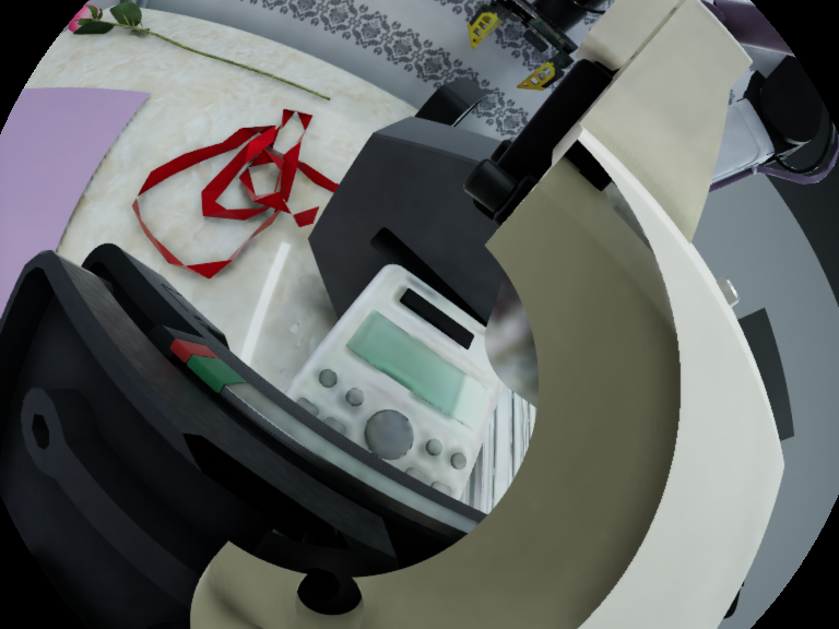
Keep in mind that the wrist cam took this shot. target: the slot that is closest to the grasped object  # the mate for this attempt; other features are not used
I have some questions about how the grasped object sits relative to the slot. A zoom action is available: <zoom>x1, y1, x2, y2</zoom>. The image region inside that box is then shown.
<zoom>320, 160, 640, 480</zoom>
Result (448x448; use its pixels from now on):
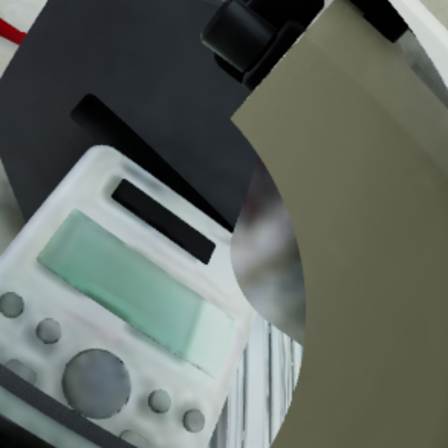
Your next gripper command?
Roll the grasped object 11 deg clockwise, as seen from its tail end. Move the grasped object 10 mm left and 6 mm to the near side. Then guide it straight in.
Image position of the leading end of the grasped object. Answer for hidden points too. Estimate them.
(183, 208)
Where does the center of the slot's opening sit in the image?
(165, 183)
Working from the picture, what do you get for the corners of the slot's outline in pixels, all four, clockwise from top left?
(89, 89), (256, 250), (226, 262), (67, 115)
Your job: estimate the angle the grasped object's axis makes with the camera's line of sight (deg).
49
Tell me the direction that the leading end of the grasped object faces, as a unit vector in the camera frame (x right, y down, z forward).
[0.42, -0.67, 0.61]
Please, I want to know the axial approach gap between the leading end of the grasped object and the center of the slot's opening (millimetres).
1
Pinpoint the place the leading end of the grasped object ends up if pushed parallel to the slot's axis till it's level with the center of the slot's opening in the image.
(184, 206)
